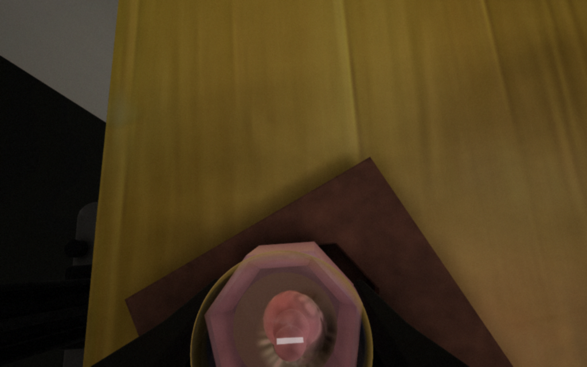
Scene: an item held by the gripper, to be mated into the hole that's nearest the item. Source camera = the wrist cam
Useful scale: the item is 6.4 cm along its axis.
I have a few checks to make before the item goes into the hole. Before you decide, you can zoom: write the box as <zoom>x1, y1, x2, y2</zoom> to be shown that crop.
<zoom>160, 57, 470, 367</zoom>
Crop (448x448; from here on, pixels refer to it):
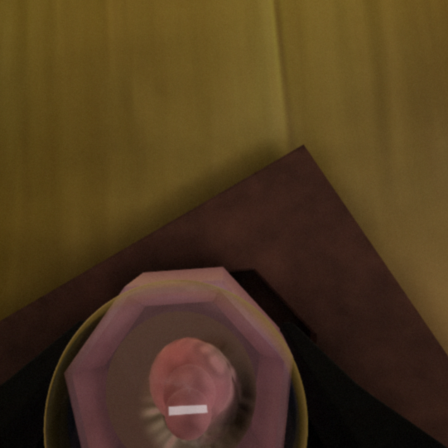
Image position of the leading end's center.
(188, 356)
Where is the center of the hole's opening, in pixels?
(218, 365)
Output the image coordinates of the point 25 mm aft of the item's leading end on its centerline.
(185, 375)
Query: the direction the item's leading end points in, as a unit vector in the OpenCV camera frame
[0.02, 0.20, 0.98]
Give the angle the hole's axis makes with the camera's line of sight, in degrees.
8
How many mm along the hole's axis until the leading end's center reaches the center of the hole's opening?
Unclear from nearly end-on: probably 0 to 6 mm. A side view would settle it.
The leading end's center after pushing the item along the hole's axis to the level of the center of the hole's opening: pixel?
(189, 355)
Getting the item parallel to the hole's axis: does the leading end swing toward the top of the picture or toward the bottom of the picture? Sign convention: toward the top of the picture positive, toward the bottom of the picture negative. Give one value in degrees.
-2
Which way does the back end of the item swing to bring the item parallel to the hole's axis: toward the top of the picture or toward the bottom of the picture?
up
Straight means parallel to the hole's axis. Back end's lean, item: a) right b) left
a
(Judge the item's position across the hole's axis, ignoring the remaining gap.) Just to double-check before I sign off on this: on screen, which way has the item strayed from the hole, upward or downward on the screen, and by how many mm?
Upward, 2 mm
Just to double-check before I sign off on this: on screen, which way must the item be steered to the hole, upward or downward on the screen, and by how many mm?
Downward, 2 mm
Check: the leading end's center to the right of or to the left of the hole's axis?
left
